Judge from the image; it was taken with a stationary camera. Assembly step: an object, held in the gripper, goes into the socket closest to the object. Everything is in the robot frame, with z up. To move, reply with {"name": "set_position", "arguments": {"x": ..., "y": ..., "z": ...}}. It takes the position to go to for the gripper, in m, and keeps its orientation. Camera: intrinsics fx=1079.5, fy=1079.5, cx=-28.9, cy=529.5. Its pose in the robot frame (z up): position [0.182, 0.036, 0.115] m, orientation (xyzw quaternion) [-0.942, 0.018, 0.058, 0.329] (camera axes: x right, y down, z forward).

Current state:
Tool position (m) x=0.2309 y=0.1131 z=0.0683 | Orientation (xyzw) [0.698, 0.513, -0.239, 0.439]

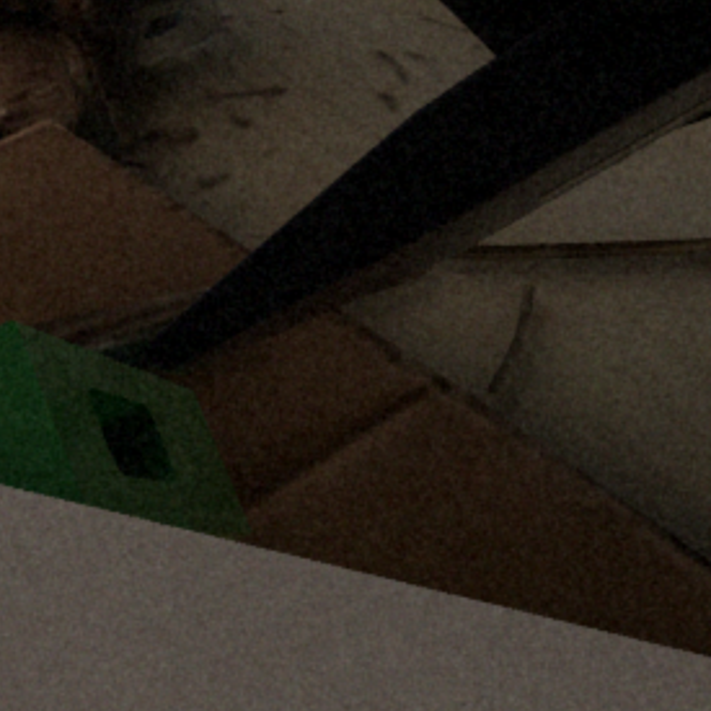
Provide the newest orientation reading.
[0.698, 0.513, -0.239, 0.439]
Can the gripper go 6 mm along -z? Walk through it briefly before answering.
Now at x=0.2309 y=0.1131 z=0.0683
Move by x=0.0000 y=0.0000 z=-0.0060
x: 0.2309 + 0.0000 = 0.2309
y: 0.1131 + 0.0000 = 0.1131
z: 0.0683 - 0.0060 = 0.0623
Answer: {"name": "set_position", "arguments": {"x": 0.2309, "y": 0.1131, "z": 0.0623}}
